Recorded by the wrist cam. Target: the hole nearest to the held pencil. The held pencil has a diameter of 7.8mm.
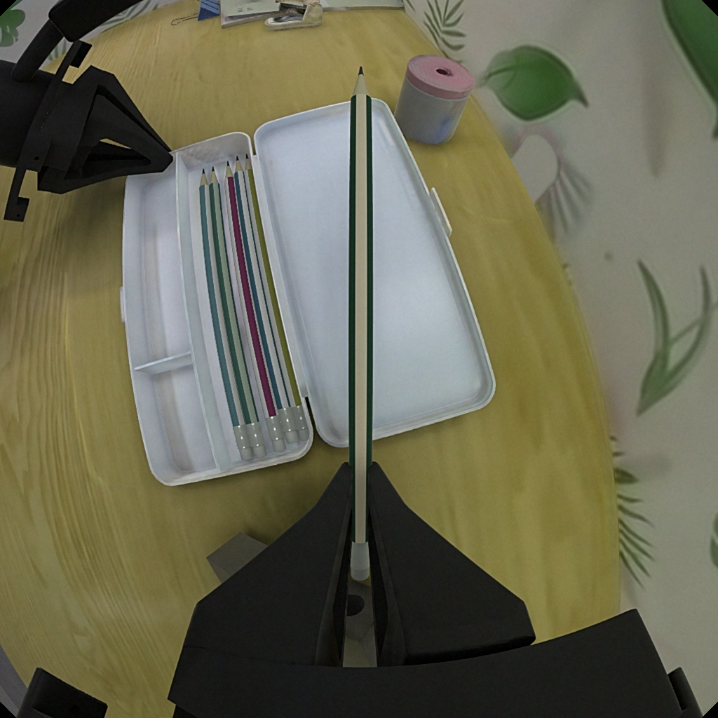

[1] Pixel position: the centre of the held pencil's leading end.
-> (360, 576)
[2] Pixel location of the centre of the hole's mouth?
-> (350, 605)
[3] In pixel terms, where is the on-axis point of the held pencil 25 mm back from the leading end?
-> (360, 522)
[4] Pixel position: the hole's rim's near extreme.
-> (353, 615)
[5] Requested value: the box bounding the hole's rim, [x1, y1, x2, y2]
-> [335, 594, 364, 616]
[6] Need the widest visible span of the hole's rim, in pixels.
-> 29
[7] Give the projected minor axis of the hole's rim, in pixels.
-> 21
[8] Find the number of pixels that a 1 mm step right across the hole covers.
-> 2.9
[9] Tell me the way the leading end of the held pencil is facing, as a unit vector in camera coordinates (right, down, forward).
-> [0.00, 1.00, 0.07]
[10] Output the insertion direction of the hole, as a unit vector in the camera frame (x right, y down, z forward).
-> [0.21, 0.96, 0.20]
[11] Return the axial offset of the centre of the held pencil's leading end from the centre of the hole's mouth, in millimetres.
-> 1.7
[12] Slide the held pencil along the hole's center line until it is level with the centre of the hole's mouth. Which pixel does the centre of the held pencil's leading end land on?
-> (360, 579)
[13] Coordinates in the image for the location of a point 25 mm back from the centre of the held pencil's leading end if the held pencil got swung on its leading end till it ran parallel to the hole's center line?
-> (344, 528)
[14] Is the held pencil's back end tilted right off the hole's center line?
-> yes
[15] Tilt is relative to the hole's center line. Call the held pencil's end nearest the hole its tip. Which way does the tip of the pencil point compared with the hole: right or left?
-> Left
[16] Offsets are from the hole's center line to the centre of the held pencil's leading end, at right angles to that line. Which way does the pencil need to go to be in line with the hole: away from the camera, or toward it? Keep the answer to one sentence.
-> It needs to go toward the camera.
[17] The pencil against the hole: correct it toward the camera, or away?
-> toward the camera
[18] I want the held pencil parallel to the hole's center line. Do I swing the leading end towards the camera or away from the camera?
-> away
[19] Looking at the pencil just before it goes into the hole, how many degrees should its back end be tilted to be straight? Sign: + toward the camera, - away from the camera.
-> +4°
